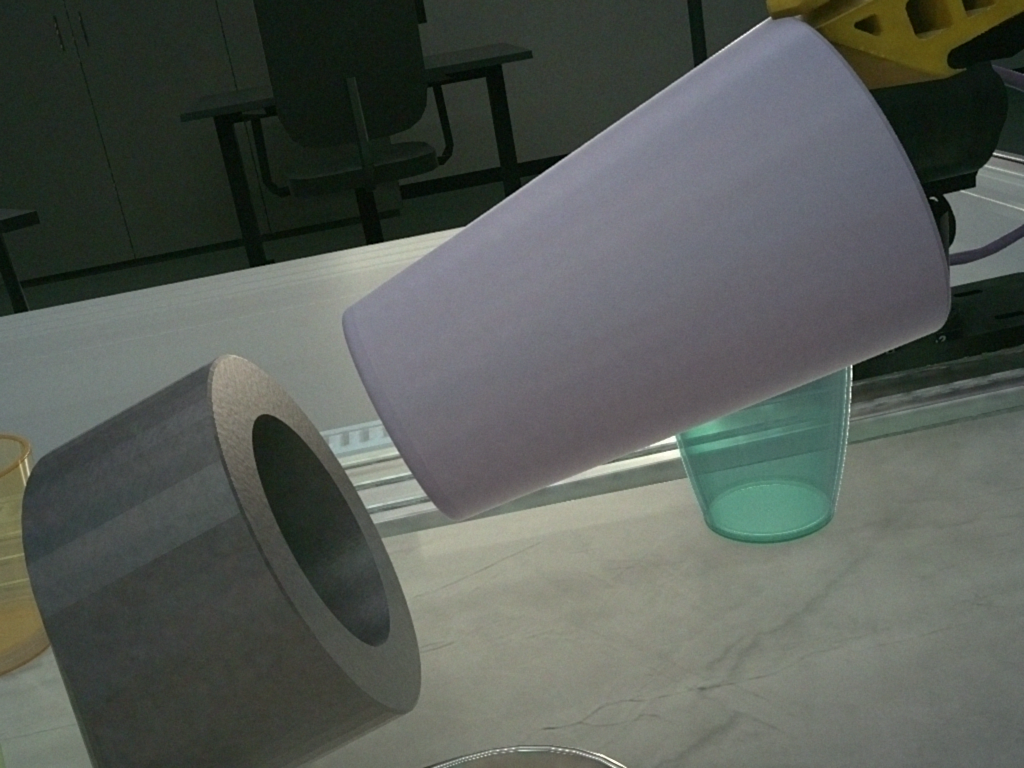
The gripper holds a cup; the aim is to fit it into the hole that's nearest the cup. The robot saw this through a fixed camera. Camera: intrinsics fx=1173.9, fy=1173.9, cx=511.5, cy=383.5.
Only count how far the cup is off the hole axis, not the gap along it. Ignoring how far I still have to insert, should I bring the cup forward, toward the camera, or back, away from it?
I should bring it back.

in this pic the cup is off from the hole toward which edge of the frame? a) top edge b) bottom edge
a

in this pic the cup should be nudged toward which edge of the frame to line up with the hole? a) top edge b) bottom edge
b

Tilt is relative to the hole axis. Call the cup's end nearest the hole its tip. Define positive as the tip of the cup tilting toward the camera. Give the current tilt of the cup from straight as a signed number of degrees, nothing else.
2

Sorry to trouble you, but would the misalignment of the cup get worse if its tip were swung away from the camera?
No
